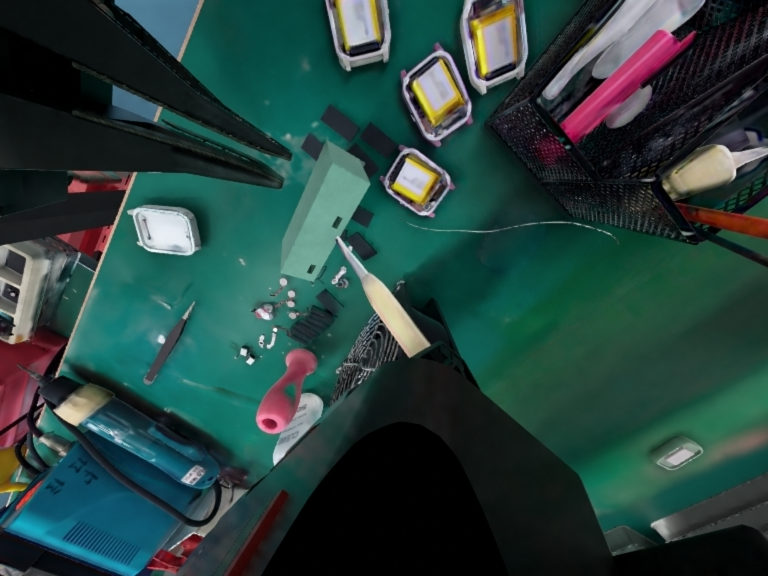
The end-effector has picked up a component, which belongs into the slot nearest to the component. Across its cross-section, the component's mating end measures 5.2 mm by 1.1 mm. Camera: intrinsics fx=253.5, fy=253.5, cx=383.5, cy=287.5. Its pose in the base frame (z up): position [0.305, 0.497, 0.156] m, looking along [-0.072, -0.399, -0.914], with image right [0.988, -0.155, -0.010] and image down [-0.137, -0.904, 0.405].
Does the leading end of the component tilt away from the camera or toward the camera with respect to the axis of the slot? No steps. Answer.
toward

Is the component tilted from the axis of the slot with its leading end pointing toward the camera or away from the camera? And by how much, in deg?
toward, 11.7°

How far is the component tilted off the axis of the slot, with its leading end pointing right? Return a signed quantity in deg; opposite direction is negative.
-19.4

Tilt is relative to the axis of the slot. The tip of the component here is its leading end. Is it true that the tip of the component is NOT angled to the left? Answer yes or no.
no

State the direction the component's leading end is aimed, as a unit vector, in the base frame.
[-0.47, 0.55, -0.69]

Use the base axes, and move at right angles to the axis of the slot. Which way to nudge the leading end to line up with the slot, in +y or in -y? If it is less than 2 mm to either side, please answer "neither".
+y

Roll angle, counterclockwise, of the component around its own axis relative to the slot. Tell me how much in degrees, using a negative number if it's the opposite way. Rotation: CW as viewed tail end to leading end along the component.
-7.0

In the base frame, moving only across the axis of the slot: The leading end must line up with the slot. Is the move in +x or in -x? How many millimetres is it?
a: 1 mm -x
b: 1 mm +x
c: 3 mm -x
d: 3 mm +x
d

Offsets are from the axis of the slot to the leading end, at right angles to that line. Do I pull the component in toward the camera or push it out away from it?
Pull it in toward the camera, 6 mm.

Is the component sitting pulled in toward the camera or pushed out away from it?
Pushed out away from the camera, 6 mm.

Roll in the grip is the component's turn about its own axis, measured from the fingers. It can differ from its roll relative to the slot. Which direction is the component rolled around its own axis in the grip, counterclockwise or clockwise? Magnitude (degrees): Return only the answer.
clockwise, 2.3°

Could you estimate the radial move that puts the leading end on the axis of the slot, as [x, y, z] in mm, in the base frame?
[2.5, 5.8, 2.1]

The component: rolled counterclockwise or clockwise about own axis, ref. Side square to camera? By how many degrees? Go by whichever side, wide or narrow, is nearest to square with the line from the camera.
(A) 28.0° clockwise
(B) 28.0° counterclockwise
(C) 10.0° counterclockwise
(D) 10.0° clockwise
B

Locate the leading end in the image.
[336, 238]

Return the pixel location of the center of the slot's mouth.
[337, 222]

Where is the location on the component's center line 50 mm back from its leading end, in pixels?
[387, 307]

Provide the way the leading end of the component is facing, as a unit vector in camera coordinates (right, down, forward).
[-0.54, -0.71, 0.44]

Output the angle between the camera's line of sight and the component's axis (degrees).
48.7°

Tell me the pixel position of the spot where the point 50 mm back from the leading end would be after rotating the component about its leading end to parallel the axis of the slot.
[349, 307]

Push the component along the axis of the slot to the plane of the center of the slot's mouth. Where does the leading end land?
[335, 233]

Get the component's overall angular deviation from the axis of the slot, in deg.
22.5°
